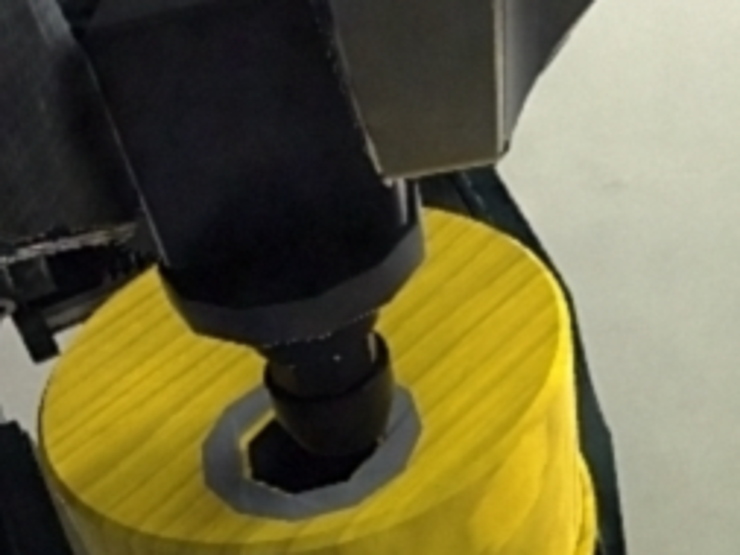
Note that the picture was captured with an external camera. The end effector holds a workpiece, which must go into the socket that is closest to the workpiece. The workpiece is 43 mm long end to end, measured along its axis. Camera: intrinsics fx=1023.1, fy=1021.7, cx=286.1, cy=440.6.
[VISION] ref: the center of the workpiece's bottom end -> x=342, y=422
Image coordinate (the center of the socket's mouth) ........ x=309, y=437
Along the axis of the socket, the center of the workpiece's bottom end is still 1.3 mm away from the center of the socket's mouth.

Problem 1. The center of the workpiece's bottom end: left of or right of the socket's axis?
Right

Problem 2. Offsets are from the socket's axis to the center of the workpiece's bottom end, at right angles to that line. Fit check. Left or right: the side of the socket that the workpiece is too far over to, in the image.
Right

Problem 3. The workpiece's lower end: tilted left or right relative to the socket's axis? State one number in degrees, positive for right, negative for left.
0.6
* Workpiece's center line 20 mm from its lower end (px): x=293, y=253
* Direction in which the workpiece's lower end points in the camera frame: [0.24, 0.70, 0.67]
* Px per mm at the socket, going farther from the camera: 6.6
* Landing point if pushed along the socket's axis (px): x=345, y=432
